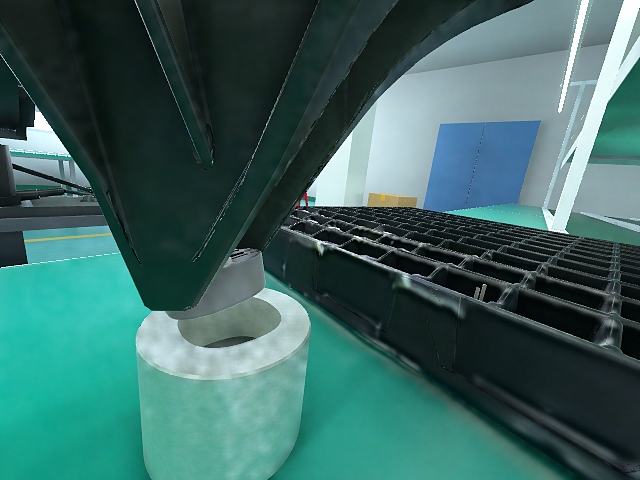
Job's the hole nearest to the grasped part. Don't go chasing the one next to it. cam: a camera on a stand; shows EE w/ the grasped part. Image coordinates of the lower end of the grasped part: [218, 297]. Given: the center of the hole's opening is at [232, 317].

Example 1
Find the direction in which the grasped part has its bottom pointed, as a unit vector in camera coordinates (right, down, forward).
[0.17, 0.97, 0.19]
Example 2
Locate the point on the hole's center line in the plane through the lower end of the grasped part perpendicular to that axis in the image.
[232, 295]
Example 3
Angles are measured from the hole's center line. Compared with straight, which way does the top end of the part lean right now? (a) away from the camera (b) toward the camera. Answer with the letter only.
a
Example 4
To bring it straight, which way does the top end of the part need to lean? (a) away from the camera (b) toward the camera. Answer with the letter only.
b
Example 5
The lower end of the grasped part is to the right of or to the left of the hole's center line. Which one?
Left
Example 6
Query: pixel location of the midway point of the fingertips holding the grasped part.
[238, 279]
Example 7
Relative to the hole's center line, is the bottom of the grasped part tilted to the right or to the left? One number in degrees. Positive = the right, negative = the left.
14.1
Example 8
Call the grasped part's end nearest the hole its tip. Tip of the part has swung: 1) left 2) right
2
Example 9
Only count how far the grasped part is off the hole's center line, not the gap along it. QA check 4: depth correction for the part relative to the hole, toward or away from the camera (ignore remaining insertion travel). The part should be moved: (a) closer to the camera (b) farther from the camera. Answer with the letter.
b
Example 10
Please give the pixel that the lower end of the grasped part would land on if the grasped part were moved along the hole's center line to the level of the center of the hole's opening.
[218, 320]
